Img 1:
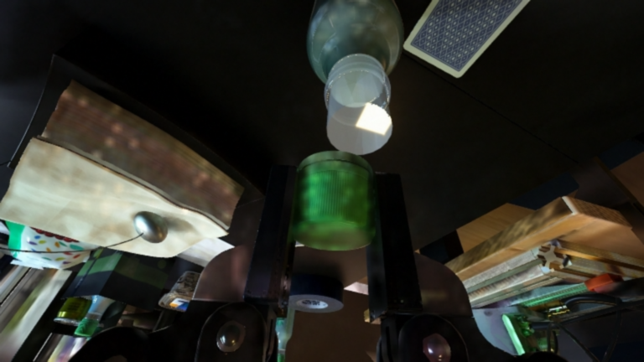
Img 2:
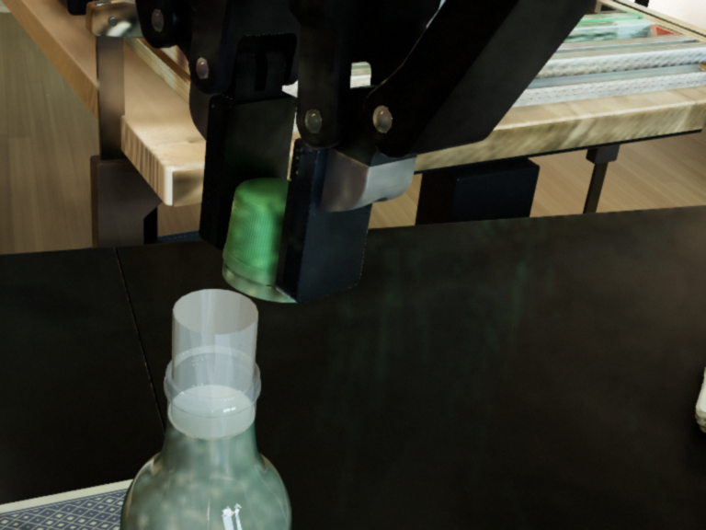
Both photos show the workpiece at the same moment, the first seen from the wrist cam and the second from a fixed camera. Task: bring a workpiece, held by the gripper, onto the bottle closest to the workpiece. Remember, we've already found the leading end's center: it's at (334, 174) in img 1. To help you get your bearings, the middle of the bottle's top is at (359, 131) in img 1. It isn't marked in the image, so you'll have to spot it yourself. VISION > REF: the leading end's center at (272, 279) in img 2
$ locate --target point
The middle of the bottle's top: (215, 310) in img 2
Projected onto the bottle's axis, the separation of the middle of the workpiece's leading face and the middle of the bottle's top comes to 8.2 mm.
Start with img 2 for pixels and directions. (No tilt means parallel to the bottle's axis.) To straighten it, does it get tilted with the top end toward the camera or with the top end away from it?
Top toward

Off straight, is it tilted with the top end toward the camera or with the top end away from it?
Top away

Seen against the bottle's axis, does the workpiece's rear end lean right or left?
Right

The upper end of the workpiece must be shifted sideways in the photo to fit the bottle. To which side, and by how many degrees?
Left, 6°

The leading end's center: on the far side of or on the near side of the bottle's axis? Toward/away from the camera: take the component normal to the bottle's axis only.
Far side

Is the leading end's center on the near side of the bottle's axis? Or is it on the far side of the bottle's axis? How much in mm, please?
Far side, 3 mm
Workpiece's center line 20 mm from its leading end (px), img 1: (332, 230)
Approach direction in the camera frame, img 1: [0.06, -0.75, 0.66]
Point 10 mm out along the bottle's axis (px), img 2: (216, 275)
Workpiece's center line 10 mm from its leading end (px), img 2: (279, 242)
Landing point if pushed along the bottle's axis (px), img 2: (270, 307)
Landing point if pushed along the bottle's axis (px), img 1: (335, 157)
